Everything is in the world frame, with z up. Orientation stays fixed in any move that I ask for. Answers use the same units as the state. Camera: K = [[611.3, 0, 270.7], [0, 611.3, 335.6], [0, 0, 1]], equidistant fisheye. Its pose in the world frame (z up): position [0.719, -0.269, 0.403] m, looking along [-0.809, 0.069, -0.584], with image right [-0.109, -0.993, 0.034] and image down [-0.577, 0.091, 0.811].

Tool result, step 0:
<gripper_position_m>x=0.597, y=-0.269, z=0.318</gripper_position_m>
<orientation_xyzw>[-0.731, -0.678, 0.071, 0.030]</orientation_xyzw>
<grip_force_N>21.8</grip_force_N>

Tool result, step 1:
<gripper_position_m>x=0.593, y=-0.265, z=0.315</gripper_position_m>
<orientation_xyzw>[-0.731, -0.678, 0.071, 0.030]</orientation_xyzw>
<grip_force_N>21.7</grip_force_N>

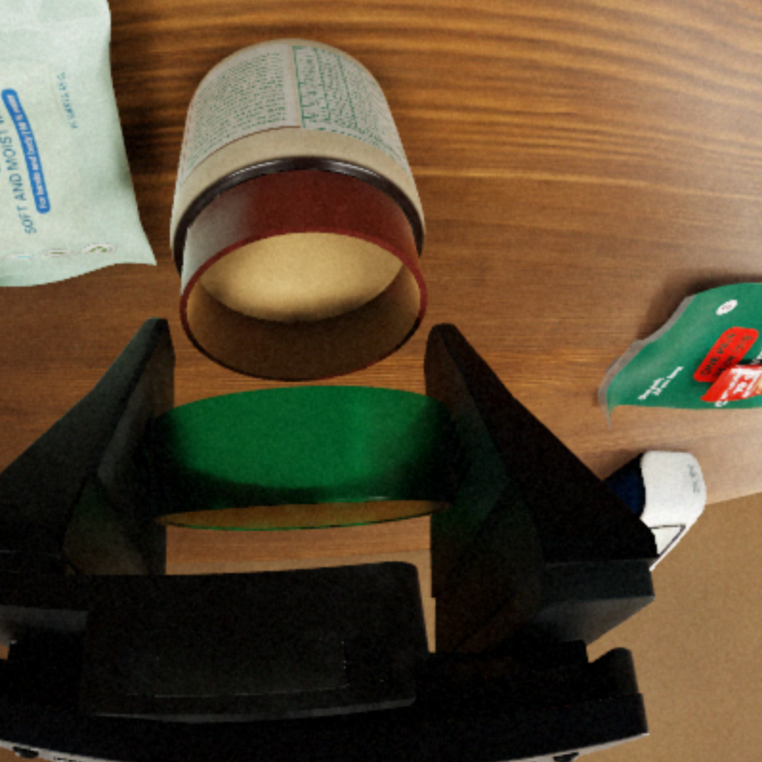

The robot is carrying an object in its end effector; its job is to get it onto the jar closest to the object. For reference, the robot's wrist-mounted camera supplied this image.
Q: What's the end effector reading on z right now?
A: 0.315
